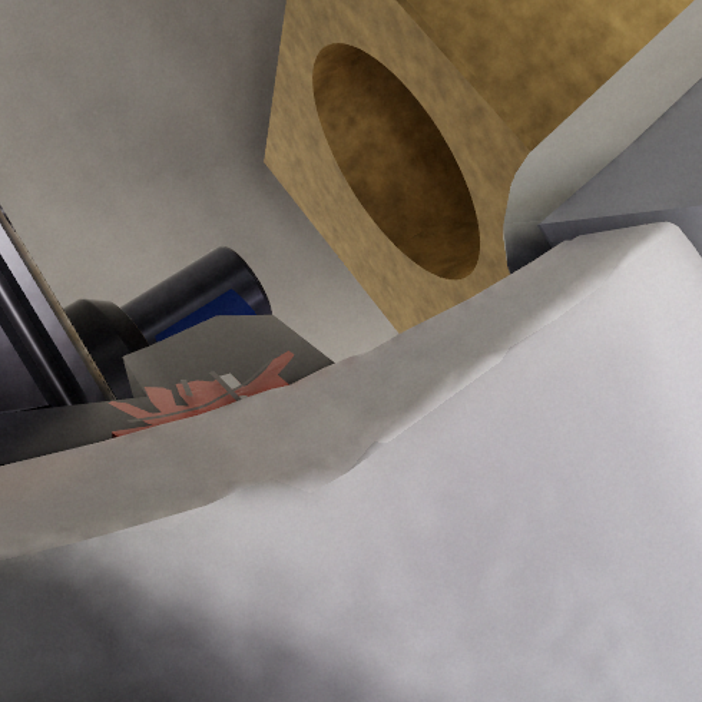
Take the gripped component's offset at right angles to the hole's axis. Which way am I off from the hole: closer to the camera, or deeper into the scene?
Deeper into the scene.
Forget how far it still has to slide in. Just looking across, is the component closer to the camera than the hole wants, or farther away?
farther away
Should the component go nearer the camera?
Yes
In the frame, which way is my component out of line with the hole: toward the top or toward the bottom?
bottom
